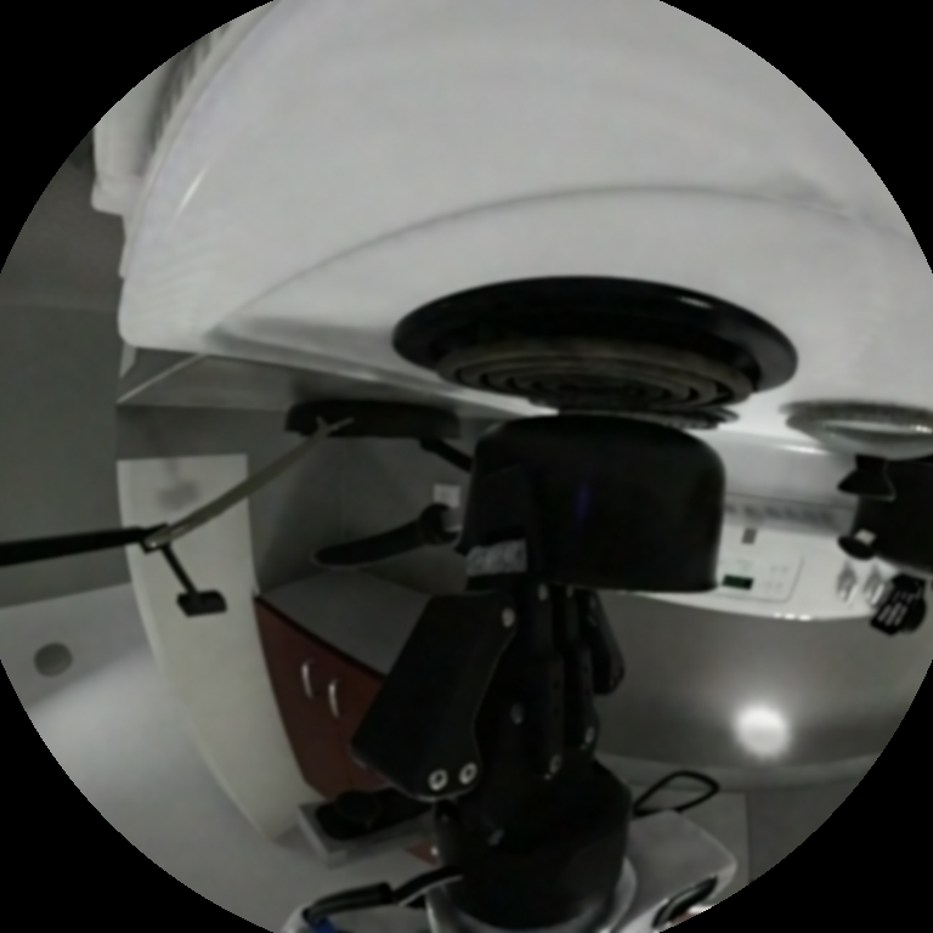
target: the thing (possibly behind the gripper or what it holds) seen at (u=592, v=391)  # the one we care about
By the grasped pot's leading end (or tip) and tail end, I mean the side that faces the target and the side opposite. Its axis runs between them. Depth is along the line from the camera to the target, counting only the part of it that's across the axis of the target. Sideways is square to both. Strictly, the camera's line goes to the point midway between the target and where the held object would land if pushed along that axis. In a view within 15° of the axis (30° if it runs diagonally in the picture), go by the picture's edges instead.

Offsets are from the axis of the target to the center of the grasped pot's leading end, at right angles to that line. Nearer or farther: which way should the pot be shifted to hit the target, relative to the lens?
Nearer

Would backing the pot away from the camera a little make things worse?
Yes

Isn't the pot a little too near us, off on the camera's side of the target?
No

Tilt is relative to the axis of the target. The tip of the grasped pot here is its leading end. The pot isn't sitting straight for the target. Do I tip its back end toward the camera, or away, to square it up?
Away

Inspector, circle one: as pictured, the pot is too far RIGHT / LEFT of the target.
Right

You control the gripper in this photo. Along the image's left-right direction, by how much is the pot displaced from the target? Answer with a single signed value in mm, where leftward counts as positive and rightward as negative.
-6.8 mm

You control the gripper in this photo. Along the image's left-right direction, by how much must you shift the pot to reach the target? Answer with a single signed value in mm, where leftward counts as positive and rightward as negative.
+6.8 mm
